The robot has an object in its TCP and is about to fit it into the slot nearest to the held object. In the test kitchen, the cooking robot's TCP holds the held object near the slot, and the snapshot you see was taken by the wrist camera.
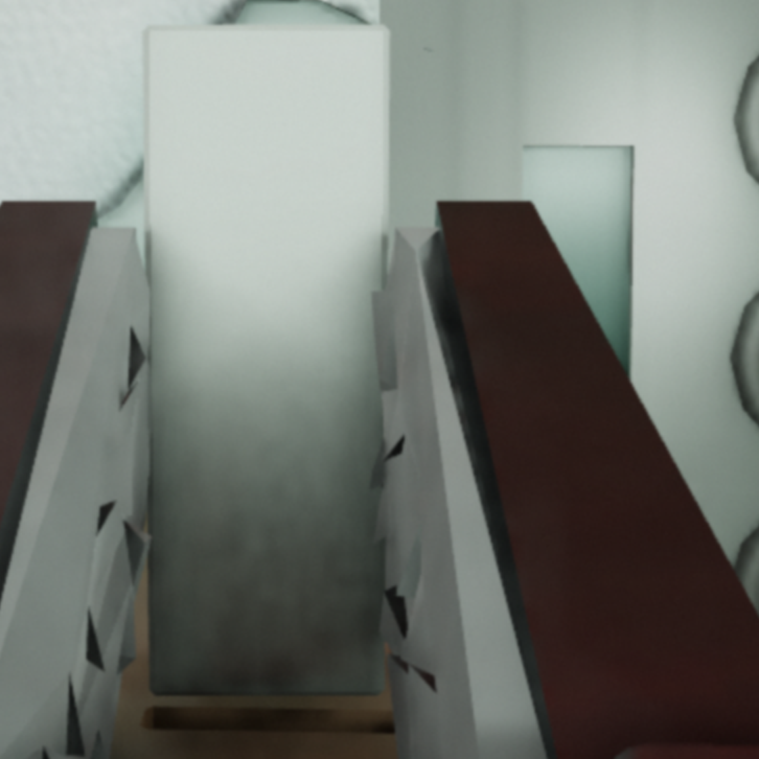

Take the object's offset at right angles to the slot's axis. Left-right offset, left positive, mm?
1 mm

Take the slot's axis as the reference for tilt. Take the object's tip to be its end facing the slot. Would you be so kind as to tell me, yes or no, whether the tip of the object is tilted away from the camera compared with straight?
Yes

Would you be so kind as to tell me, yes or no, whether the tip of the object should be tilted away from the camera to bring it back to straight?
No
